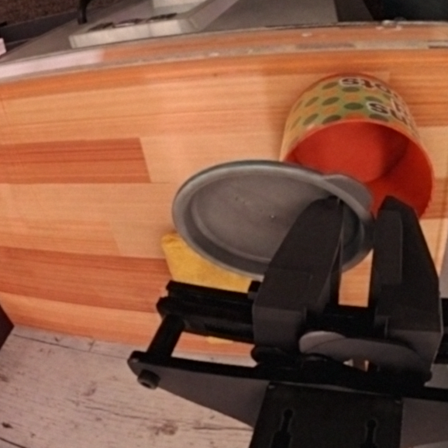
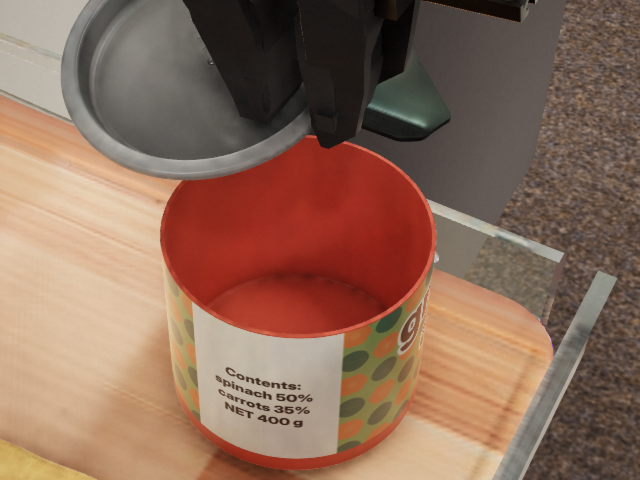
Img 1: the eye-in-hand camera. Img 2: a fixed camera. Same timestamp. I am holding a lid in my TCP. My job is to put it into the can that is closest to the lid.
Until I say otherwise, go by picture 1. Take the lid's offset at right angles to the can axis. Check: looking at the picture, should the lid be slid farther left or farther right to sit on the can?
Farther right

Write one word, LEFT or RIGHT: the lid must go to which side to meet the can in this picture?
RIGHT

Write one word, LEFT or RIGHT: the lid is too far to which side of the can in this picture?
LEFT

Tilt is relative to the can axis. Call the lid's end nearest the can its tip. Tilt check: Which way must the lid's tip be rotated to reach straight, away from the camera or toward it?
The tip must be rotated 16.2° away from the camera.

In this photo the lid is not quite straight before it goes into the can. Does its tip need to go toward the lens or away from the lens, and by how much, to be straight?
Away from the lens, 16.2°

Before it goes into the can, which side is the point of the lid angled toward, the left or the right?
It's angled toward the right.

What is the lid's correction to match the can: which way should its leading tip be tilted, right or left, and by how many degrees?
Left, 1.9 degrees

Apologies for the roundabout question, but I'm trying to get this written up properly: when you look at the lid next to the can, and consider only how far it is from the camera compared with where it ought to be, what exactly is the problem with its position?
It's too close to the camera

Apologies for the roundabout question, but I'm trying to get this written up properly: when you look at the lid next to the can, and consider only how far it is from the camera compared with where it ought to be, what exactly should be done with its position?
Move it farther from the camera

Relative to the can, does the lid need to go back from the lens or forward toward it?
Back from the lens, 9 mm.
